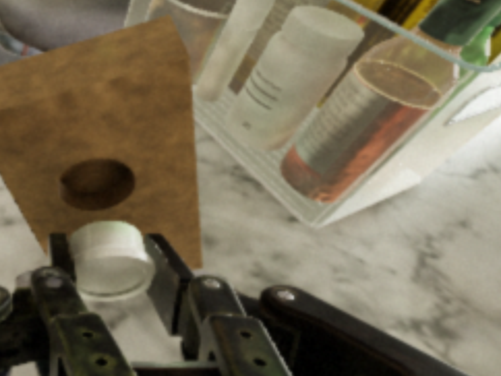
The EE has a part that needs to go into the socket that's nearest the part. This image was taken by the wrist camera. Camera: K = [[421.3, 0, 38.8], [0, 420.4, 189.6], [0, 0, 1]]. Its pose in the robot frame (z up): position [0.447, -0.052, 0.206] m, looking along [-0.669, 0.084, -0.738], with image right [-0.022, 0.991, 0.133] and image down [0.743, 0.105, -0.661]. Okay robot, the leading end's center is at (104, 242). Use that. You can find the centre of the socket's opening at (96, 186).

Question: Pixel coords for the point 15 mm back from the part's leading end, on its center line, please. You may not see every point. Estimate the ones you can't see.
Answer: (109, 276)
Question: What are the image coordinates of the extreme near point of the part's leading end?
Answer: (101, 220)
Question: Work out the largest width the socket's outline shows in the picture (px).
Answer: 79 px
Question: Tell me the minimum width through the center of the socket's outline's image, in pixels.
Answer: 52 px
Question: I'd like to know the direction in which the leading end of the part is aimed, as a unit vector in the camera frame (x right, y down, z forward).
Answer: [-0.02, -0.76, 0.65]
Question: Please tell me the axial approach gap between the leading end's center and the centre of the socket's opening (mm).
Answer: 17.1 mm
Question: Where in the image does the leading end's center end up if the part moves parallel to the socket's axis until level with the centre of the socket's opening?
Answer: (99, 208)
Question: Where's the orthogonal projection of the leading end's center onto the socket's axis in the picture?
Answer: (101, 220)
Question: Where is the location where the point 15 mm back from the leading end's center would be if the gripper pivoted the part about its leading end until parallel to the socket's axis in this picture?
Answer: (109, 275)
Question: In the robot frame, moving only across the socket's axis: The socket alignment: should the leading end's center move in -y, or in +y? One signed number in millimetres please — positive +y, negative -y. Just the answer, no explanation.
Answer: -4.7
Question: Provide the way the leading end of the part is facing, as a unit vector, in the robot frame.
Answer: [-1.00, -0.04, 0.02]
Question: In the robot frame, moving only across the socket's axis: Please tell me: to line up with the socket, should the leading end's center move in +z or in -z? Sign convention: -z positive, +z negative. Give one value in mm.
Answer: -13.4
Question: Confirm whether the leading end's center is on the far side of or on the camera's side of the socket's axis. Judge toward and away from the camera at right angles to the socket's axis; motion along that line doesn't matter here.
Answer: Far side
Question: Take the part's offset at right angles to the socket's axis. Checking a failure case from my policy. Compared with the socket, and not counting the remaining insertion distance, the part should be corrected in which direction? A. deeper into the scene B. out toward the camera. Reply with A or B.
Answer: B
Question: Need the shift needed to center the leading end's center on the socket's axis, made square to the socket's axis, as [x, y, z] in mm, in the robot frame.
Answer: [0.2, -4.7, 13.4]
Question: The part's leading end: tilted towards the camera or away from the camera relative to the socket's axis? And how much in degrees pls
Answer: Towards, 1 degree
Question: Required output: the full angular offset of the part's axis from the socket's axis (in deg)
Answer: 1 degree
